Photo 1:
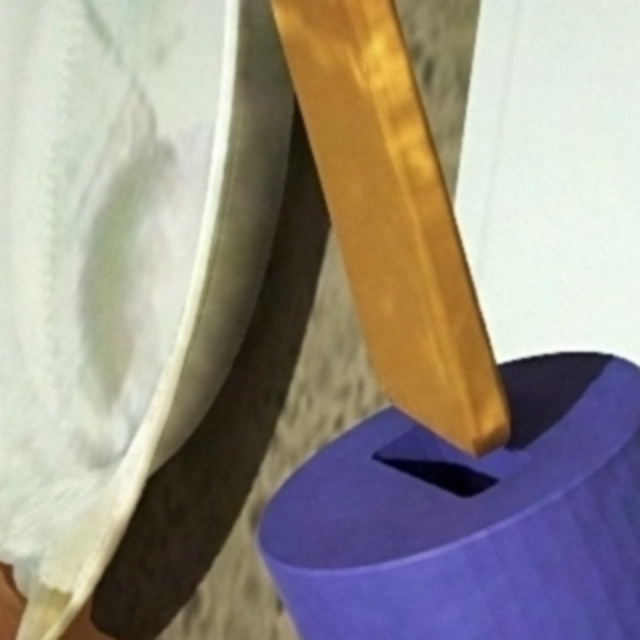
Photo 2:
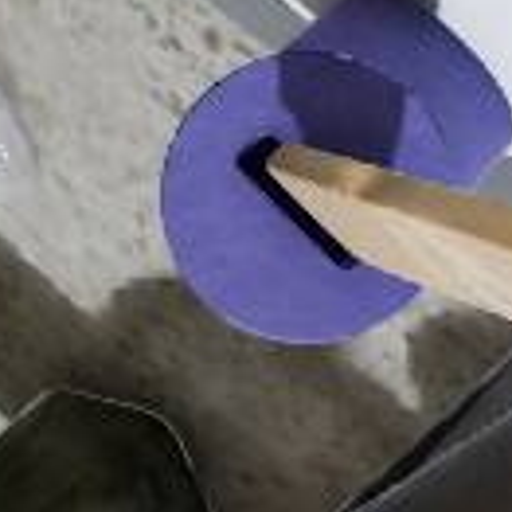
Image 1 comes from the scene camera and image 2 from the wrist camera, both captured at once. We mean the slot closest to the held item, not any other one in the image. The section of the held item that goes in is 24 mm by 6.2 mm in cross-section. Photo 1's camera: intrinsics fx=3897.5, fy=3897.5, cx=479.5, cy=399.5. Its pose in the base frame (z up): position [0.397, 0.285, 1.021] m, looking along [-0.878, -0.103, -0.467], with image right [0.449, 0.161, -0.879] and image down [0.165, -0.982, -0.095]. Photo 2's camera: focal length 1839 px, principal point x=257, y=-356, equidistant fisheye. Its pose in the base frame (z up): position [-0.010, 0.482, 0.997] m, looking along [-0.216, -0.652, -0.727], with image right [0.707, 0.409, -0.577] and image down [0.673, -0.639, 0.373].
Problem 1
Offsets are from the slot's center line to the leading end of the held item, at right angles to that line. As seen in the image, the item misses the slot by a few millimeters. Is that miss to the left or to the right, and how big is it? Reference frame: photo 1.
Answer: To the right, 1.4 mm
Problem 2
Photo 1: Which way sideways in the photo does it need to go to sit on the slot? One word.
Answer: left
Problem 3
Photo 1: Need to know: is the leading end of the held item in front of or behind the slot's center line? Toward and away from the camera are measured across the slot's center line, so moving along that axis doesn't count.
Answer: in front
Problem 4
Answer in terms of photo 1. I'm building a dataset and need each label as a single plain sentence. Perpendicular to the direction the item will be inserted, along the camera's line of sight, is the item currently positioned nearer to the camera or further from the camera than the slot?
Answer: It is positioned nearer to the camera.
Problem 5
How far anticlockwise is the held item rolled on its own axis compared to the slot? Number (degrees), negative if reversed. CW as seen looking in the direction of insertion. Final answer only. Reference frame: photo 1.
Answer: 0
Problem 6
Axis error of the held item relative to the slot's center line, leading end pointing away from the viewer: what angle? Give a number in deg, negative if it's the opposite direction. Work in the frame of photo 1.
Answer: 9
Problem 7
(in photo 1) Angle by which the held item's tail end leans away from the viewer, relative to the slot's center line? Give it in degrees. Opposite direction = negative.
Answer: -9
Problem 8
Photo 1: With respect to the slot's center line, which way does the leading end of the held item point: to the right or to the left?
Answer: left
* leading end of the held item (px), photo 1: x=449, y=423
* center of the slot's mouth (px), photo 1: x=451, y=456
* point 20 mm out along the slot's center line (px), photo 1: x=386, y=309
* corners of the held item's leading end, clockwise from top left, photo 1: x=383, y=404, x=425, y=382, x=517, y=442, x=475, y=465
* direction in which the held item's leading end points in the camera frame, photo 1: [0.23, 0.84, 0.49]
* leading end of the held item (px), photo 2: x=321, y=200
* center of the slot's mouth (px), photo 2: x=308, y=197
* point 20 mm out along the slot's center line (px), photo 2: x=312, y=195
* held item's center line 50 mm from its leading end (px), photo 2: x=396, y=227
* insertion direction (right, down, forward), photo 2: [0.00, 0.31, 0.95]
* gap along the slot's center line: 4.5 mm
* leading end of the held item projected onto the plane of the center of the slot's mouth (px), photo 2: x=320, y=200
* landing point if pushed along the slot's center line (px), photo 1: x=463, y=455
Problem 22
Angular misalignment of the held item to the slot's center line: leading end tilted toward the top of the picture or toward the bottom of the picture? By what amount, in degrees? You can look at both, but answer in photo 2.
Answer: up, 5°
